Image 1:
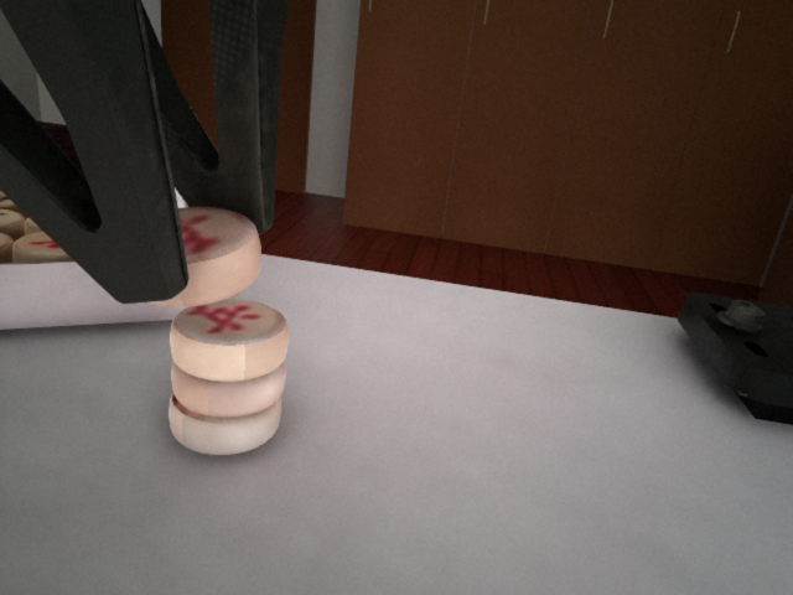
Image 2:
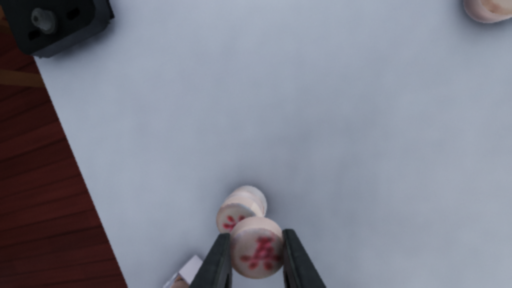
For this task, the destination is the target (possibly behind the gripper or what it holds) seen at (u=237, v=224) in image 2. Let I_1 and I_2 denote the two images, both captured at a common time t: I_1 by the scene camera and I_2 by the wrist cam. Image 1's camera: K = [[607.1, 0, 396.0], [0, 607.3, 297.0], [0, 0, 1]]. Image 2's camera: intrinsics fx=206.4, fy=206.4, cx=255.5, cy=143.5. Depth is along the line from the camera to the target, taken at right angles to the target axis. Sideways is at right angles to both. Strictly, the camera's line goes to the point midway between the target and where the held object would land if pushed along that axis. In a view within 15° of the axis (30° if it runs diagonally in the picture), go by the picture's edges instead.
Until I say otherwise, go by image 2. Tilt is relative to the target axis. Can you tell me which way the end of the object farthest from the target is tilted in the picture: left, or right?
Right
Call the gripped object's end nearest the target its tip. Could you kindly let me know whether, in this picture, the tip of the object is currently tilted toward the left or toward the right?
The tip is tilted toward the left.
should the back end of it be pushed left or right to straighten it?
left
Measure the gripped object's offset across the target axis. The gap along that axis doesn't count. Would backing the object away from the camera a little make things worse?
No
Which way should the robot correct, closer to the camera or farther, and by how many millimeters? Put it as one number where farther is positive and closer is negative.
+7.4 mm
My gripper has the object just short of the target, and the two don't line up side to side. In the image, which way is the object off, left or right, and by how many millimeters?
Right, 12.4 mm
